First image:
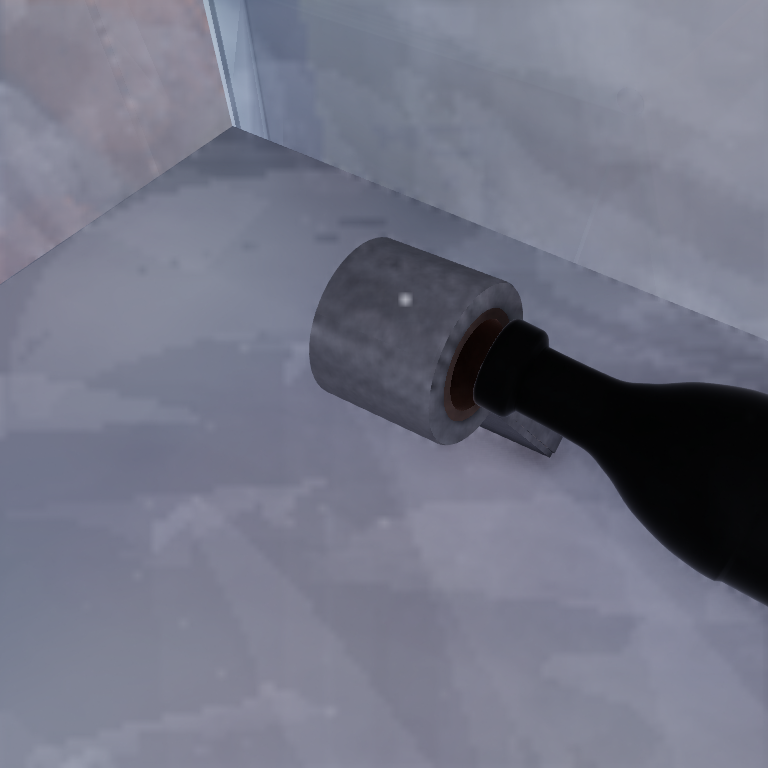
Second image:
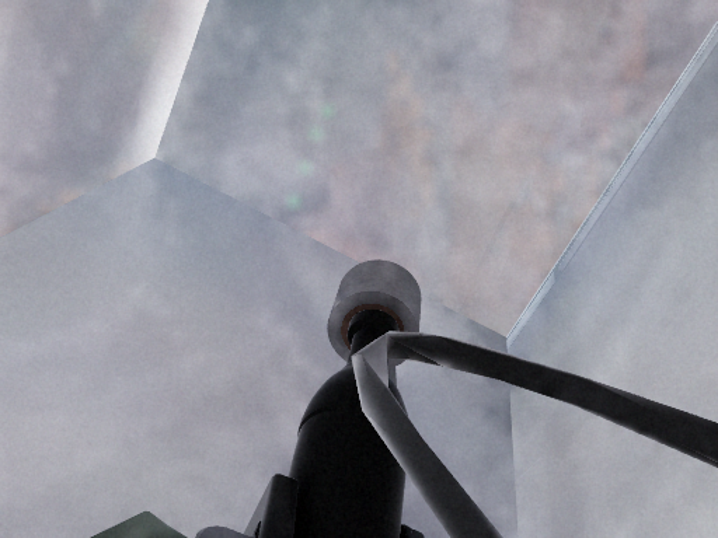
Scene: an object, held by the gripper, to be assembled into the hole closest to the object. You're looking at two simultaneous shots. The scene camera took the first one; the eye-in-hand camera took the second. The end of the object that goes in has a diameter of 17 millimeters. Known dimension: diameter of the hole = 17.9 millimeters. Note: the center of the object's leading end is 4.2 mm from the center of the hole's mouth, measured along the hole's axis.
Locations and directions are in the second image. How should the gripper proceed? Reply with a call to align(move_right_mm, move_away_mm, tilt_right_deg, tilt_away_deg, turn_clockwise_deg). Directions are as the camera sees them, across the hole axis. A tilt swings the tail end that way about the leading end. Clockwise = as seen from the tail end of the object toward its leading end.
align(-0.2, 4.5, -1, -13, 0)
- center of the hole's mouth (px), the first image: (477, 365)
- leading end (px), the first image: (493, 359)
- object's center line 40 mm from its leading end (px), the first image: (702, 466)
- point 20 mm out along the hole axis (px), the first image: (574, 405)
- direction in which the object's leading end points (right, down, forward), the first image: [-0.85, -0.45, 0.28]
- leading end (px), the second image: (374, 326)
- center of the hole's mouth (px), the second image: (372, 332)
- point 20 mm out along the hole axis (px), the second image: (366, 362)
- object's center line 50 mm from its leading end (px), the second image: (353, 443)
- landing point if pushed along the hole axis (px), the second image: (375, 320)
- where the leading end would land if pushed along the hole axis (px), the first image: (473, 351)

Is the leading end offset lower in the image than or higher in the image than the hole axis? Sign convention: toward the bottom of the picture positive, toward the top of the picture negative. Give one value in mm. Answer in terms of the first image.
-2.0
